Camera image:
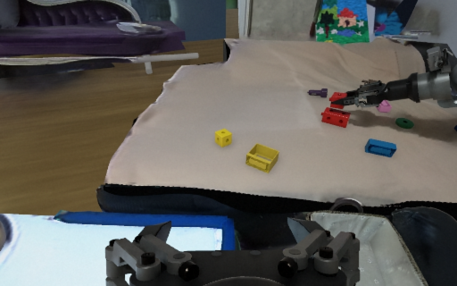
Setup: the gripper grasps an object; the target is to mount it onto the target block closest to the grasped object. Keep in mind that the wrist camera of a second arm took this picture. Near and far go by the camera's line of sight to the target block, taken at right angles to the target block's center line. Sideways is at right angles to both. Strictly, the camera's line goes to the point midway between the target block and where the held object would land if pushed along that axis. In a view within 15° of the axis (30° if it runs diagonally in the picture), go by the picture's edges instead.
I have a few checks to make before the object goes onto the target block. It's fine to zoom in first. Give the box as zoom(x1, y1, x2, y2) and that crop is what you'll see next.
zoom(290, 50, 390, 150)
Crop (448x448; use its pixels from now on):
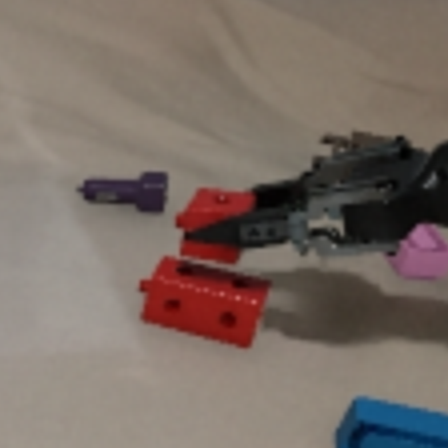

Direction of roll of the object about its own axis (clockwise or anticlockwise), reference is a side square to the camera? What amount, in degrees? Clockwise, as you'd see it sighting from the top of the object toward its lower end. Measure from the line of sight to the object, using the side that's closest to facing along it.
Unclear from this view: probably between 14° clockwise and 19° anticlockwise. I'd look again from closer, or from another side.

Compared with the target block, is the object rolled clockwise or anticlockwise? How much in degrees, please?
Unclear from this view: probably between 7° clockwise and 26° anticlockwise. I'd look again from closer, or from another side.

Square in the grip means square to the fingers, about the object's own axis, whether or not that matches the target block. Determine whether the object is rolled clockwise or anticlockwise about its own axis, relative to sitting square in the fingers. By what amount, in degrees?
Hard to tell from this view: probably between 15° clockwise and 17° anticlockwise. I'd look again from closer, or from another side.

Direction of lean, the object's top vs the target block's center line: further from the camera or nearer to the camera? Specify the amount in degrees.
0°

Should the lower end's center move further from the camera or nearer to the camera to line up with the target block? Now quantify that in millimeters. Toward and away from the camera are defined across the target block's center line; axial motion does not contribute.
Hard to tell from this view: probably between 16.0 mm nearer and 8.0 mm further. A closer look or another angle would help.
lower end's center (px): (213, 251)
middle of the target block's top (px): (211, 277)
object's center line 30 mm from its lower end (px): (220, 207)
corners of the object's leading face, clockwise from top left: (192, 236), (248, 244), (236, 266), (178, 257)
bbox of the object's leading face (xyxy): [178, 236, 248, 266]
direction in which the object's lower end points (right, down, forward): [0.08, 0.84, 0.53]
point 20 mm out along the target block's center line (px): (219, 249)
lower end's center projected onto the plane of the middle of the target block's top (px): (206, 276)
